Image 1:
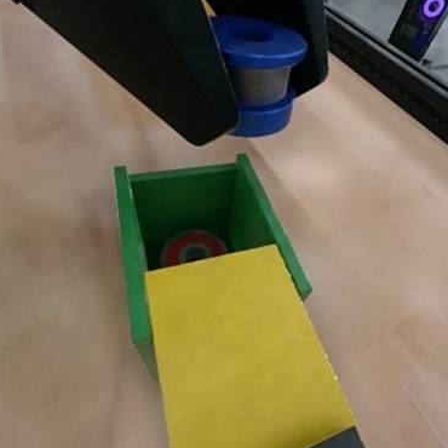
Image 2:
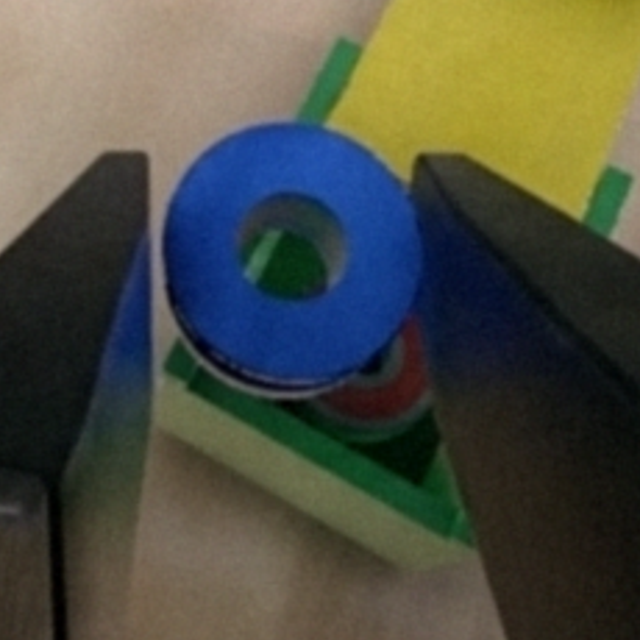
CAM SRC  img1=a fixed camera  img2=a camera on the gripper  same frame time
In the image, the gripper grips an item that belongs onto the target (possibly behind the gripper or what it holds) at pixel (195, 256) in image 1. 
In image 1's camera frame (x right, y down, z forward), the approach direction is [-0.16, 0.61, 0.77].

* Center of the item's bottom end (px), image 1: (241, 111)
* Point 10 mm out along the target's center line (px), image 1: (196, 236)
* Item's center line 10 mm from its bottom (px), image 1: (246, 58)
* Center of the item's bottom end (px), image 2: (279, 278)
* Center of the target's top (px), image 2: (364, 347)
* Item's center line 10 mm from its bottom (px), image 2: (288, 255)
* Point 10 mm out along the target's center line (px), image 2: (379, 328)
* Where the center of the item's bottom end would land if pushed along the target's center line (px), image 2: (245, 366)
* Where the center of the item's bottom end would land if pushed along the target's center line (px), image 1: (225, 225)

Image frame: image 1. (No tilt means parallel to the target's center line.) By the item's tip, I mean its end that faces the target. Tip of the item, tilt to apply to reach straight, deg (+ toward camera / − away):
-4°

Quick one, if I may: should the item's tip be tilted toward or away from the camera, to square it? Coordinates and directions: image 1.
Away

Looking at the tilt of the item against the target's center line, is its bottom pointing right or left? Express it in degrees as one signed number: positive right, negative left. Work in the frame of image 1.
2

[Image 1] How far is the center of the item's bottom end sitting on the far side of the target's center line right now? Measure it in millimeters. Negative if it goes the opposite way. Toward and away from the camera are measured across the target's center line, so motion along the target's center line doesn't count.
11.7

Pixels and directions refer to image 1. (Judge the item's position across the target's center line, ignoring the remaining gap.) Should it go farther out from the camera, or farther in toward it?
Farther in toward the camera, 11.7 mm.

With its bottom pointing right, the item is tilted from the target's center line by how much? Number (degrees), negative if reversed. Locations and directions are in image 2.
2
